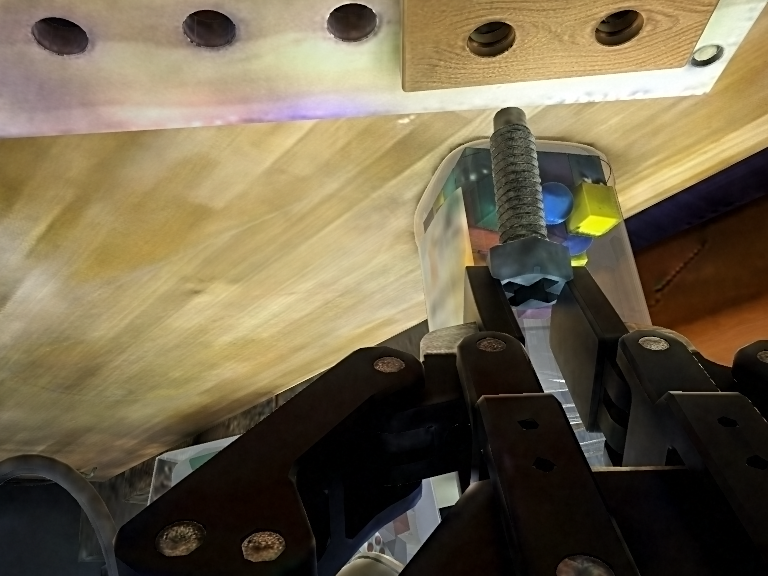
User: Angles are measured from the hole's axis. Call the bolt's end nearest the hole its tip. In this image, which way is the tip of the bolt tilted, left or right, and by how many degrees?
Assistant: Right, 4 degrees
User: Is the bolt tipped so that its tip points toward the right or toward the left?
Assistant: Its tip points toward the right.
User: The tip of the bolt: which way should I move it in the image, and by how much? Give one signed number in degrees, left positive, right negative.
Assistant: 4°
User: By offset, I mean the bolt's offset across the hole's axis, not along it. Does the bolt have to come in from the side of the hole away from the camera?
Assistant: No
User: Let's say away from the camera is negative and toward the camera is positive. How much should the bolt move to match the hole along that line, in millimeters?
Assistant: -5 mm
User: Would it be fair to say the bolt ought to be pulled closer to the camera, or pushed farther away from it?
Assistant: pushed
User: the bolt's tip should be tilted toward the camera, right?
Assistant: yes
